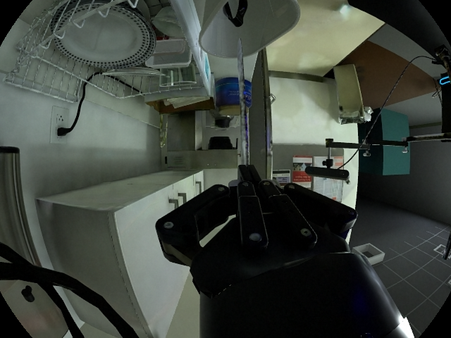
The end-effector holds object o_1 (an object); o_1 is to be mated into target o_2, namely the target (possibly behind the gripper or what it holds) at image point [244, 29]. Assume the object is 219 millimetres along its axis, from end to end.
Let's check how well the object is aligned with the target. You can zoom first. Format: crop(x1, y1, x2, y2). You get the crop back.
crop(170, 0, 340, 170)
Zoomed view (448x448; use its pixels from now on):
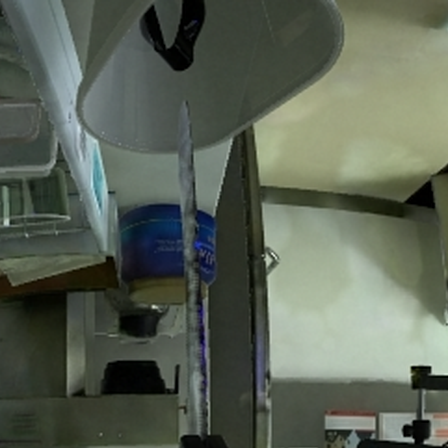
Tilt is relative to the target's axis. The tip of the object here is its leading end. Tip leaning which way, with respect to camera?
Away from the camera.
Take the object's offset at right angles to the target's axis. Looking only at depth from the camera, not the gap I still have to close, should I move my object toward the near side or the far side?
Toward the near side.
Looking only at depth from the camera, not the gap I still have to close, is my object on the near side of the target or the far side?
It's on the far side.
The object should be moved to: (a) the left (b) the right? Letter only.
b
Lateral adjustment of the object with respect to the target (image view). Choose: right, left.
Right
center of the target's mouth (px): x=198, y=79
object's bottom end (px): x=183, y=103
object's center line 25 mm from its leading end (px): x=185, y=131
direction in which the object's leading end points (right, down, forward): [0.00, -0.99, 0.16]
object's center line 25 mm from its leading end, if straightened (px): x=185, y=137
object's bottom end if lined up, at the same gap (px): x=198, y=80
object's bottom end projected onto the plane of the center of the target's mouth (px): x=183, y=101
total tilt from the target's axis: 13 degrees
